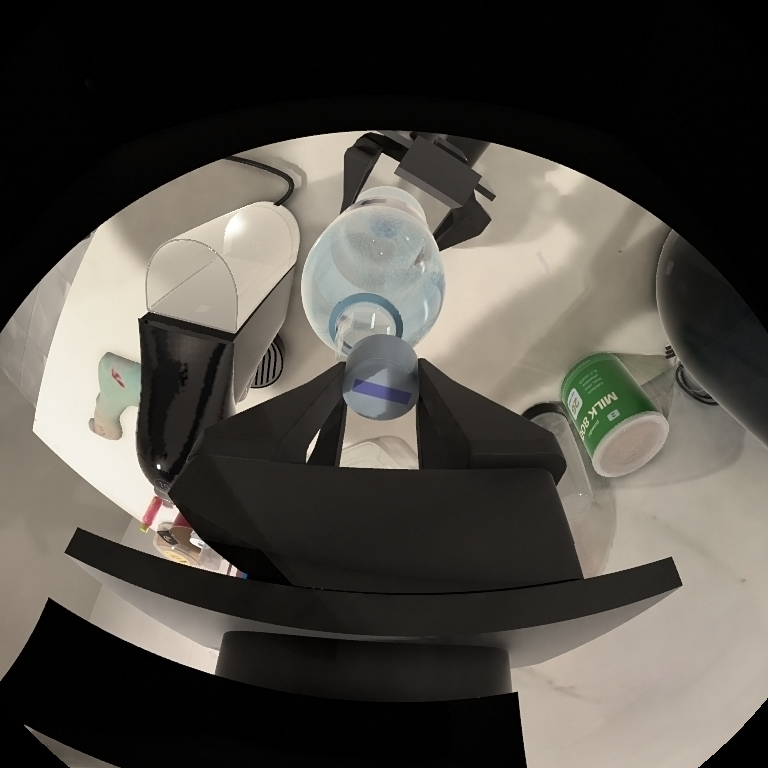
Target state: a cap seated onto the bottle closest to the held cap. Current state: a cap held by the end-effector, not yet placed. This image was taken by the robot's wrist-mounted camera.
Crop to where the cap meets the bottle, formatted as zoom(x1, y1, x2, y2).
zoom(320, 270, 500, 450)
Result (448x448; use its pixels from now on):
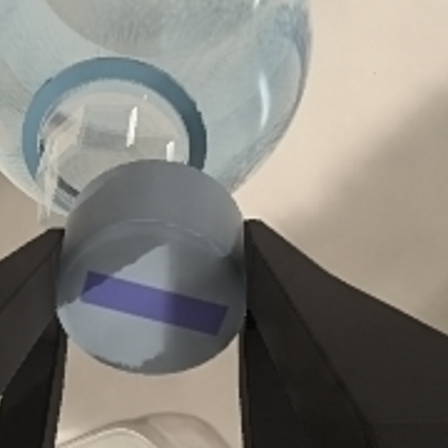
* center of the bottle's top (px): (103, 202)
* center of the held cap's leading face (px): (155, 240)
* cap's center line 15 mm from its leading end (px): (151, 296)
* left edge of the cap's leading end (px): (65, 228)
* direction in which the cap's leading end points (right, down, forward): [0.04, -0.58, 0.81]
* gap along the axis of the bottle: 2.9 mm
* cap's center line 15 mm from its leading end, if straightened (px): (150, 298)
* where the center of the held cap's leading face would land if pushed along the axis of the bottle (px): (156, 229)
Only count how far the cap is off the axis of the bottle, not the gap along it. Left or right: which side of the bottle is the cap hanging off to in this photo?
right
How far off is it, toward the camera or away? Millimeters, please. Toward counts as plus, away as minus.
-3.9 mm
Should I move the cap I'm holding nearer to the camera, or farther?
I should move it nearer.
